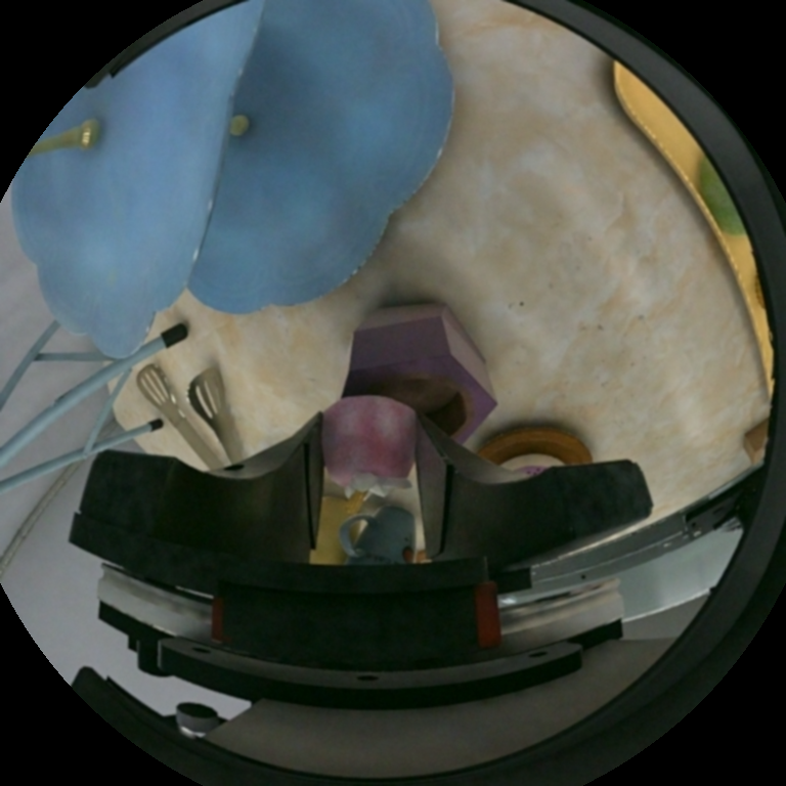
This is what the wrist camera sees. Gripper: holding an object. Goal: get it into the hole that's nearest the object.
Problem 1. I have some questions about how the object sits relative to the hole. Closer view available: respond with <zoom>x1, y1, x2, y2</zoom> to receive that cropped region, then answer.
<zoom>210, 250, 550, 590</zoom>
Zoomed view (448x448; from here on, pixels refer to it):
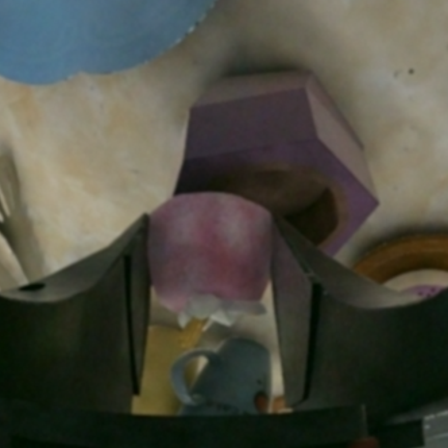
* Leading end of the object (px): [210, 229]
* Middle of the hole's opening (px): [268, 222]
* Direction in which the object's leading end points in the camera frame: [-0.02, -0.80, 0.59]
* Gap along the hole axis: 3.8 mm
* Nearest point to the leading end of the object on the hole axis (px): [268, 229]
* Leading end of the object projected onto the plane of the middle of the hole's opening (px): [210, 221]

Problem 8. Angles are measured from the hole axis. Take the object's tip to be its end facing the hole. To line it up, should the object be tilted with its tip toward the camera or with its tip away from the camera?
Tilt it 6° with its tip away from the camera.

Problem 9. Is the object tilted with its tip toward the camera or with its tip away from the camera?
It's tilted 6° with its tip toward the camera.

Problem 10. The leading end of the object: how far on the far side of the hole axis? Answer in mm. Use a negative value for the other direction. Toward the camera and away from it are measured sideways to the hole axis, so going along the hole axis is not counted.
-1.0
